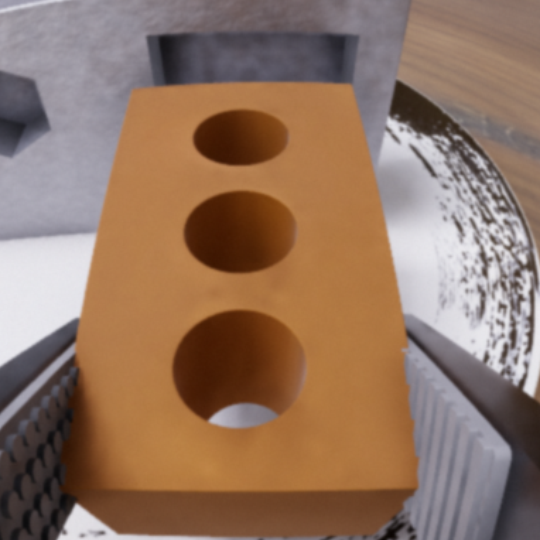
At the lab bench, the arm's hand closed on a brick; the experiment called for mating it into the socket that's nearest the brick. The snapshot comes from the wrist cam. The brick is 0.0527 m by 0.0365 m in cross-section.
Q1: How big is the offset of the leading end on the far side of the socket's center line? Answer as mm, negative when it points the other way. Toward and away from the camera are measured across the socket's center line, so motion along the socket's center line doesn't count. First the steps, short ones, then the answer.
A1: Leading end at [244, 139], socket at [253, 89]
Gap along the axis ≈ 15.1 mm
Pushed straight in, it lands at [243, 106]
Its miss has a component of 17.6 px away from the camera
Scale that way ≈ 2.86 px/mm
Offset = 17.6 / 2.86 = 6.2 mm
Answer: 6.2

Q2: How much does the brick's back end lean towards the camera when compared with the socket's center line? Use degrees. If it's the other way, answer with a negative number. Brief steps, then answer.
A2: If it were straight, the brick would be seen about 39° from end-on
It's seen about 38° from end-on
Its back end leans 39 - 38 = 1° towards the camera, so its leading end points away from the camera
Answer: 1

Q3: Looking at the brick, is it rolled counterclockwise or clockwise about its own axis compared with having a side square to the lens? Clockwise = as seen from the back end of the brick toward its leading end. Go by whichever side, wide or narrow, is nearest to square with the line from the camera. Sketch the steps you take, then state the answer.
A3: Across its leading end, its midline runs from [144, 144] to [344, 139]
Square to the camera, that would run from [143, 141] to [344, 142]
So it's rolled about 2° counterclockwise
Answer: Counterclockwise

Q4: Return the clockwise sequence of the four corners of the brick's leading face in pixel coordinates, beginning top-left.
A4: [132, 88], [351, 82], [337, 188], [154, 192]

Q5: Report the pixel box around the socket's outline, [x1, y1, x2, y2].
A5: [145, 34, 359, 143]

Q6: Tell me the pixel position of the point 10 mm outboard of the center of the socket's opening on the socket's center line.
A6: [254, 109]

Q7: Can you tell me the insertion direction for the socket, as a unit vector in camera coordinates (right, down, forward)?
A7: [0.02, -0.92, 0.40]

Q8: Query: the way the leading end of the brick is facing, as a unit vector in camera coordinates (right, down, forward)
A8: [0.02, -0.91, 0.42]

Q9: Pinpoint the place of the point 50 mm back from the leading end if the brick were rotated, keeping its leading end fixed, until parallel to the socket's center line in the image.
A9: [244, 293]
